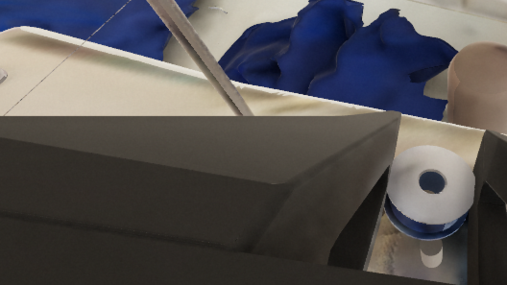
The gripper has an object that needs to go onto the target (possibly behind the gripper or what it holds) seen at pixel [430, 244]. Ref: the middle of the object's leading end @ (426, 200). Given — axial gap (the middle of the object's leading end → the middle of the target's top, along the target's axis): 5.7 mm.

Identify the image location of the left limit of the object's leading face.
(382, 200)

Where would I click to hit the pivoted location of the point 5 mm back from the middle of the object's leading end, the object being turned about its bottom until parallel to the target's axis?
(425, 192)

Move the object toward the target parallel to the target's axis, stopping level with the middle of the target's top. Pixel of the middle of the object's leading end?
(427, 209)

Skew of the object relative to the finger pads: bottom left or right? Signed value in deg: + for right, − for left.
0

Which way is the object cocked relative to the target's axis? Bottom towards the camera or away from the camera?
Towards

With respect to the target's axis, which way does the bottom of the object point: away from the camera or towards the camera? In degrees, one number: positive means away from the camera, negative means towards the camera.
-7

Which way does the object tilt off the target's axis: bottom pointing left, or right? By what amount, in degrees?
Left, 11 degrees

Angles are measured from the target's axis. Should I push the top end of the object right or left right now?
Left

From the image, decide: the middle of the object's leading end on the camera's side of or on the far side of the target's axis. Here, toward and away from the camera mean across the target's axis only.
Far side
